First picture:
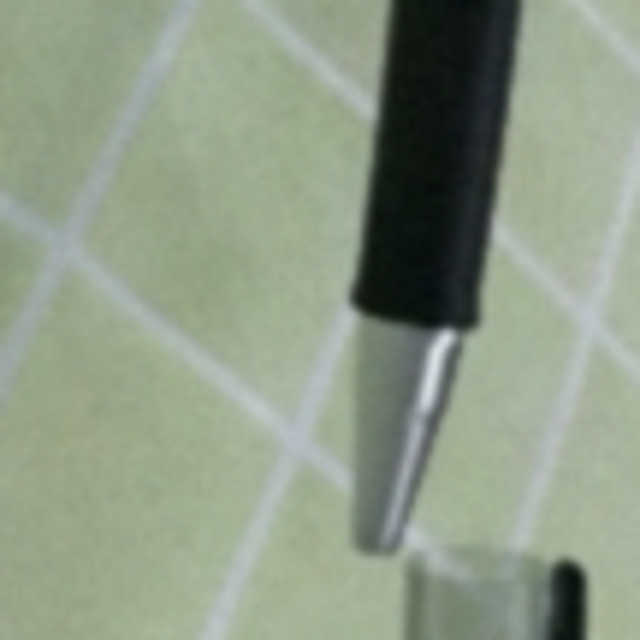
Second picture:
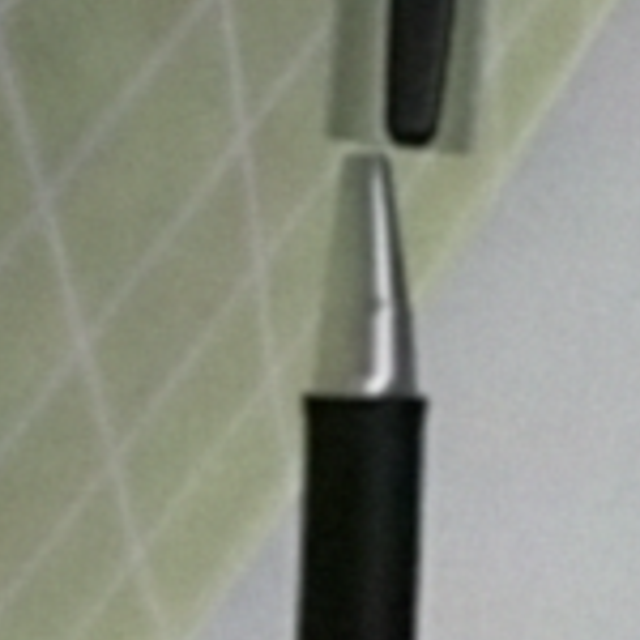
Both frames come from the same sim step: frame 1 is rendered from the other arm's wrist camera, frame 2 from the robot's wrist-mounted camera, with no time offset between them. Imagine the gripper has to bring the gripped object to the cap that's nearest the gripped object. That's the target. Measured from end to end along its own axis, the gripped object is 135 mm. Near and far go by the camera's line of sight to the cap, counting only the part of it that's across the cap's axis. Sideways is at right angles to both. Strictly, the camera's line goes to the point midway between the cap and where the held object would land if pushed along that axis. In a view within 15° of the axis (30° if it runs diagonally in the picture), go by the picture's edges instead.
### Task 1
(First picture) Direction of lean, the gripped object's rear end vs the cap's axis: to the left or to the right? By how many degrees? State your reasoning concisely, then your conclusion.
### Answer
Leading end at (373, 550)
30 mm back along its center line: (447, 83)
If it were straight, that would be at (380, 77)
The difference has a component of 66.8 px to the right
At about 15.81 px/mm, that's 66.8 / 15.81 = 4.2 mm
Its rear end leans asin(4.2 / 30) = 8° that way, so its leading end points to the left
Final answer: Right, 8°

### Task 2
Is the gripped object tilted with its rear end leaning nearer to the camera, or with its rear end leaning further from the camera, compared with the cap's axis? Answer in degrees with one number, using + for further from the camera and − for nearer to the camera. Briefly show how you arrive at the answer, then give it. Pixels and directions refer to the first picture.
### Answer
If it were straight, the gripped object would be seen about 77° from end-on
It's seen about 74° from end-on
Its rear end leans 77 - 74 = 3° nearer to the camera, so its leading end points further from the camera
Final answer: -3
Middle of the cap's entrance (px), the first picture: (478, 563)
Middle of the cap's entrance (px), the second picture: (398, 147)
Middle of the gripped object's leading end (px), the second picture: (365, 153)
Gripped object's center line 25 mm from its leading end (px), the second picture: (360, 542)
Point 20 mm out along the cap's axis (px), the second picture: (361, 470)
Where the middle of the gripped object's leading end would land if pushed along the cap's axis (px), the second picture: (366, 142)
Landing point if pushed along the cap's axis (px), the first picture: (372, 561)
